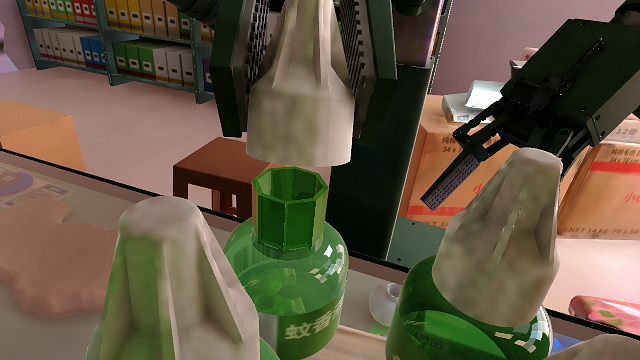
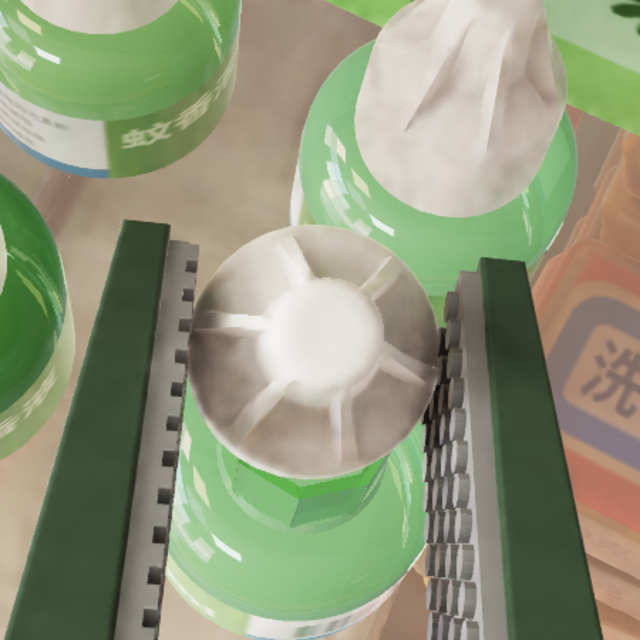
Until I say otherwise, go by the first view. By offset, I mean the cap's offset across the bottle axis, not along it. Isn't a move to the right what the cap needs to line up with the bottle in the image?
No
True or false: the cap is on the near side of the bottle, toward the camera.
True
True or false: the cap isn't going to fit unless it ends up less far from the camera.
False
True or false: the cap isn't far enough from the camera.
True
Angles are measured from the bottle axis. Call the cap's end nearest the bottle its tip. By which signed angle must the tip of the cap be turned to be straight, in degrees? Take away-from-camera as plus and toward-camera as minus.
+14°
